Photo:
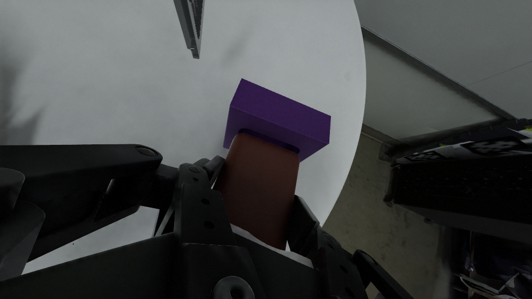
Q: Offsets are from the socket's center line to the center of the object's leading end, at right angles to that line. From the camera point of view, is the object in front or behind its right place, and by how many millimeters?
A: In front, 8.4 mm
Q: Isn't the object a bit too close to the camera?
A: Yes
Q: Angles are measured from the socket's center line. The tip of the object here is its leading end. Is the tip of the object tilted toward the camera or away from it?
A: away
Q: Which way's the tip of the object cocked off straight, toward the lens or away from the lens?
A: Away
